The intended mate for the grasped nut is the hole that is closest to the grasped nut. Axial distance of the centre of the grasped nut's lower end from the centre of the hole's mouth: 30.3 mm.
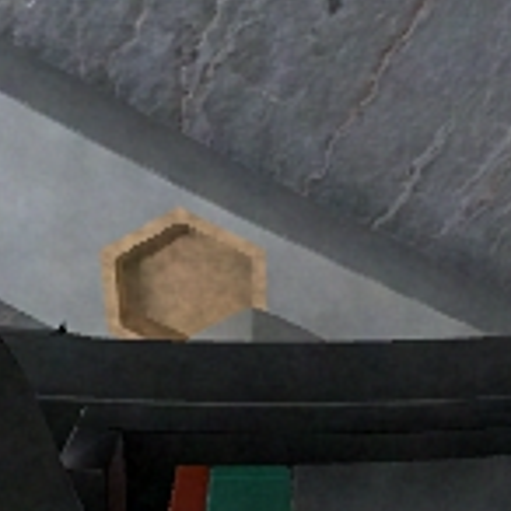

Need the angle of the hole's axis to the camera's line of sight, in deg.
29 deg
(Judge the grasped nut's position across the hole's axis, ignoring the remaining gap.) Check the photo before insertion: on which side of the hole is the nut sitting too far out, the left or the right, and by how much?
The right, 13.2 mm
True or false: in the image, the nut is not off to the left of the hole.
True
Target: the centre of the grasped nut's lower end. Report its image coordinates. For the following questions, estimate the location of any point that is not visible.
(255, 379)
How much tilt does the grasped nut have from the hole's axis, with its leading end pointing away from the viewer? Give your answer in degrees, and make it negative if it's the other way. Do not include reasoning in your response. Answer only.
+2
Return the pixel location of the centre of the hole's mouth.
(184, 293)
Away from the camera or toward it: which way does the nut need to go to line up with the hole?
away
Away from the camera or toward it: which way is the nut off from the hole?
toward
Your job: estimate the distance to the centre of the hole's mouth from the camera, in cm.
17.1 cm
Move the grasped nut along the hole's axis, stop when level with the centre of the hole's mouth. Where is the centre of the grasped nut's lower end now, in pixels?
(257, 286)
